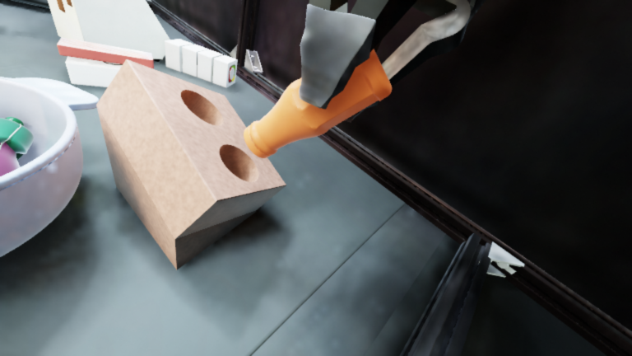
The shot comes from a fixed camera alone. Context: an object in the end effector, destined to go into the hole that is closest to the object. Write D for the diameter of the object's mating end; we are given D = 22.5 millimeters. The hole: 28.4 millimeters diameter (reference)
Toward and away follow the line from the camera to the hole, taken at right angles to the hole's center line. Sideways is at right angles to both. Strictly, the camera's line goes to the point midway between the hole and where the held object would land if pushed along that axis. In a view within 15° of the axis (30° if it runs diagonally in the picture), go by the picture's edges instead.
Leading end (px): (256, 143)
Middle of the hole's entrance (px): (240, 163)
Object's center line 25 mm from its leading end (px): (290, 121)
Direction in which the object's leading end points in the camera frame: [-0.82, 0.40, 0.42]
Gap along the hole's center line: 16.9 mm
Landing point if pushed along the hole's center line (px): (237, 161)
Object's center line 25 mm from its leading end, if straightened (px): (287, 113)
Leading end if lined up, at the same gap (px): (259, 145)

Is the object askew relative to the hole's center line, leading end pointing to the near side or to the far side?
Far side

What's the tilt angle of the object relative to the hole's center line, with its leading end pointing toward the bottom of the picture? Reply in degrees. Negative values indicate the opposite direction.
-8.6
